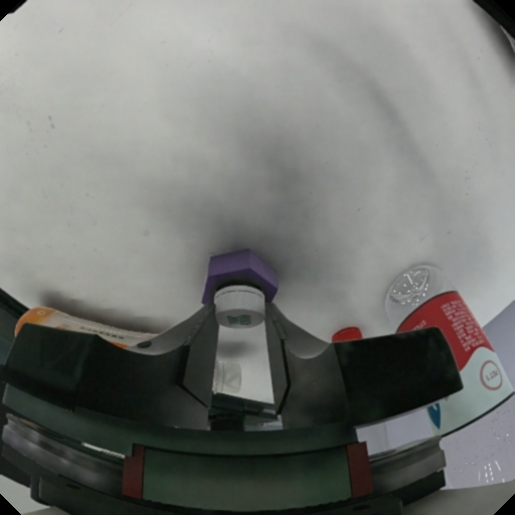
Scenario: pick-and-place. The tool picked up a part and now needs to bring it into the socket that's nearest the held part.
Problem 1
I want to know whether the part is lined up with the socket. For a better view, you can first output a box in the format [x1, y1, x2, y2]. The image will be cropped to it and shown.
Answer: [170, 250, 280, 360]
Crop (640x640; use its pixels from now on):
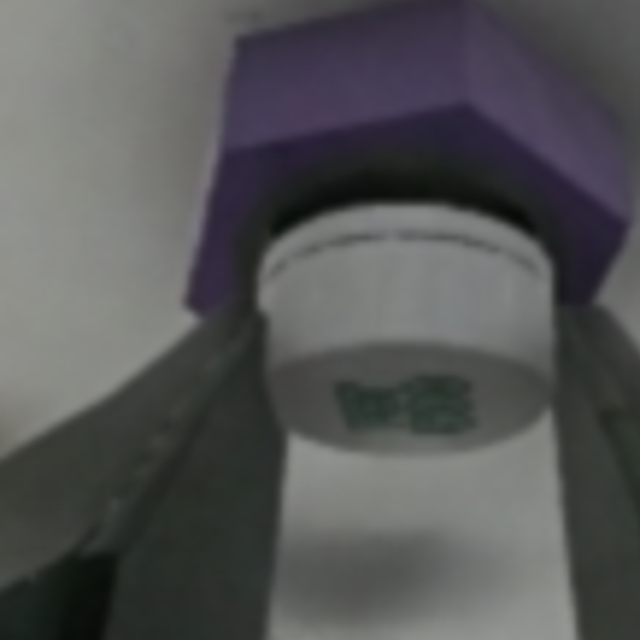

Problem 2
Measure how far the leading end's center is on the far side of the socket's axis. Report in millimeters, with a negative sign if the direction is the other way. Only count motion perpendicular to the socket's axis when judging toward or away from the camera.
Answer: -3

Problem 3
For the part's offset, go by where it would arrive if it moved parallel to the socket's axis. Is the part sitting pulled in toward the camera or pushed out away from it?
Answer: Pulled in toward the camera, 3 mm.

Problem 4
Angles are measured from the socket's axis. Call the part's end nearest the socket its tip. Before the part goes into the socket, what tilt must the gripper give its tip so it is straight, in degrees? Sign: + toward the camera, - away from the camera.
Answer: -13°

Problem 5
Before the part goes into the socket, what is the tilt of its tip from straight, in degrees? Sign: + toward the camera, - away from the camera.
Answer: +13°
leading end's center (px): [406, 279]
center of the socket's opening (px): [402, 271]
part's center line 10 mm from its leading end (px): [405, 365]
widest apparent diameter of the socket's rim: 287 px
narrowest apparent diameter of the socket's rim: 192 px
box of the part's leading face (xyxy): [262, 204, 550, 342]
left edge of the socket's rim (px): [259, 269]
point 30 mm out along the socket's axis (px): [403, 505]
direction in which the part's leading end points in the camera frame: [-0.03, -0.79, 0.62]
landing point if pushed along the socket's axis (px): [406, 250]
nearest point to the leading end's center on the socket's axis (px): [402, 299]
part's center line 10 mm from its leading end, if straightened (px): [406, 354]
